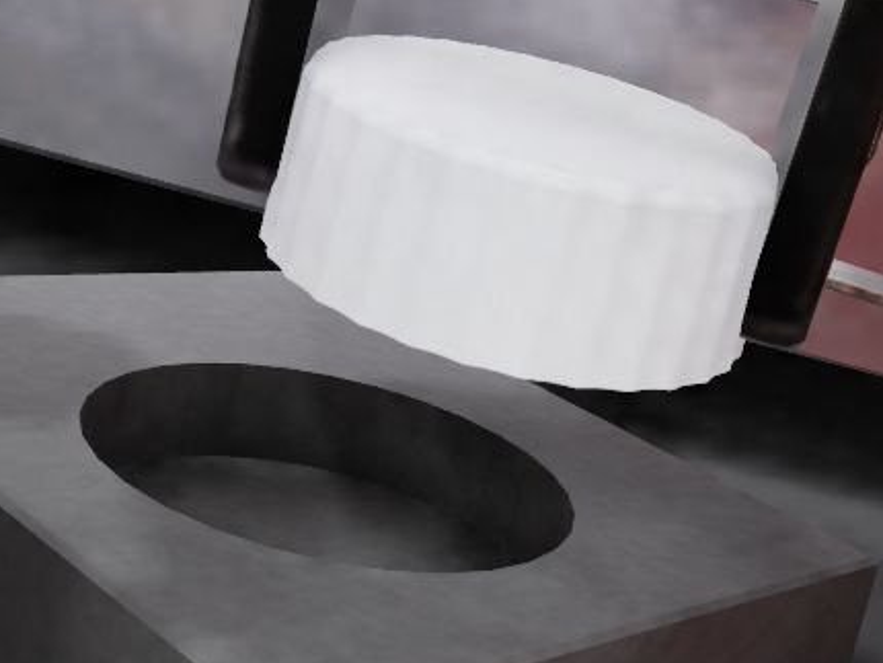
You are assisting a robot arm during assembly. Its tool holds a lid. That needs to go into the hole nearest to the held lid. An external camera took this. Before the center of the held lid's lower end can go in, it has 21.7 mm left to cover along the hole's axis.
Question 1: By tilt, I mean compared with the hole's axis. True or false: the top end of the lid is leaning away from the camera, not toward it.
False
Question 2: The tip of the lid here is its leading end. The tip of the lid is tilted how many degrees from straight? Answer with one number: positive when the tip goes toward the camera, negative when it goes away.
-5°
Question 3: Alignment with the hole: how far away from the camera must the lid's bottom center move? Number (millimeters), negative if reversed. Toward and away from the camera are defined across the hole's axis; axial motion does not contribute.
-3.4
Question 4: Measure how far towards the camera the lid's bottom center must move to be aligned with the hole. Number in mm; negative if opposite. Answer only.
+3.4
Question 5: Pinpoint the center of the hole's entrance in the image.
(331, 455)
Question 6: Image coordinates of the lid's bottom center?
(501, 280)
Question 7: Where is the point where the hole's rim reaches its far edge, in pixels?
(357, 381)
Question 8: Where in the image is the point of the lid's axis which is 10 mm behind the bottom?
(524, 191)
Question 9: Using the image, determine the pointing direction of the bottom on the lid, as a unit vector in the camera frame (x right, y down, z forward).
[-0.24, 0.94, 0.24]
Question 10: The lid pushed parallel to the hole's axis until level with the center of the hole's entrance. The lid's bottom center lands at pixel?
(453, 473)
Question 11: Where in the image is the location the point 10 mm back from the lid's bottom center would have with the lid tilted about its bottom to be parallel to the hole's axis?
(524, 189)
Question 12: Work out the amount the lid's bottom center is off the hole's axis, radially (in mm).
13.4
